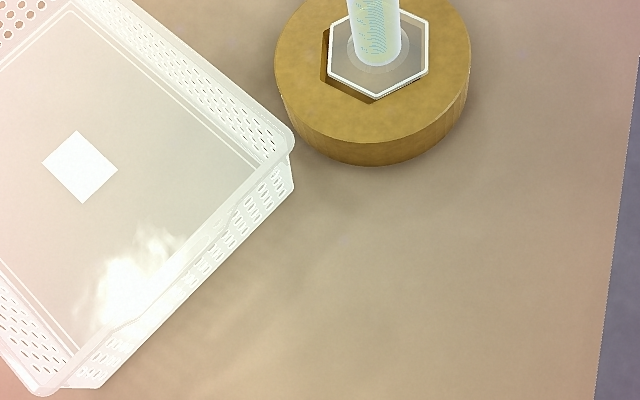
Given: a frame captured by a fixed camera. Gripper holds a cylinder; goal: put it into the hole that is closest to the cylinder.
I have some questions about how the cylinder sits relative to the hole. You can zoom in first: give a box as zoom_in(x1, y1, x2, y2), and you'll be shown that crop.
zoom_in(260, 0, 480, 220)
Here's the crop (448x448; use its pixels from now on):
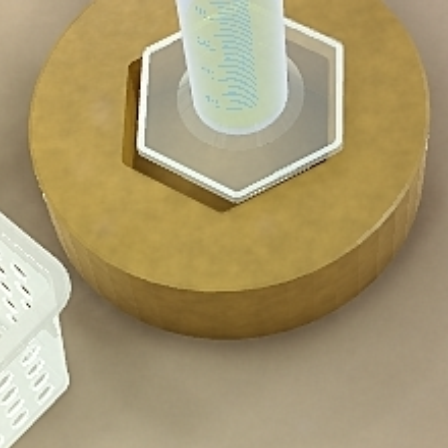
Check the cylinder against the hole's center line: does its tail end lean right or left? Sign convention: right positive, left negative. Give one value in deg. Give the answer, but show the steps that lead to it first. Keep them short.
Leading end at (241, 101)
50 mm back along its center line: (230, 10)
If it were straight, that would be at (231, 9)
The difference has a component of 1.3 px left
At about 3.3 px/mm, that's 1.3 / 3.3 = 0.4 mm
Its tail end leans asin(0.4 / 50) = 0° that way
Answer: 0
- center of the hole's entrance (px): (225, 110)
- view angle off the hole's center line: 34 deg
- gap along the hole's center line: 4.7 mm
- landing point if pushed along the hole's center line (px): (241, 109)
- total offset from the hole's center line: 5.5 mm
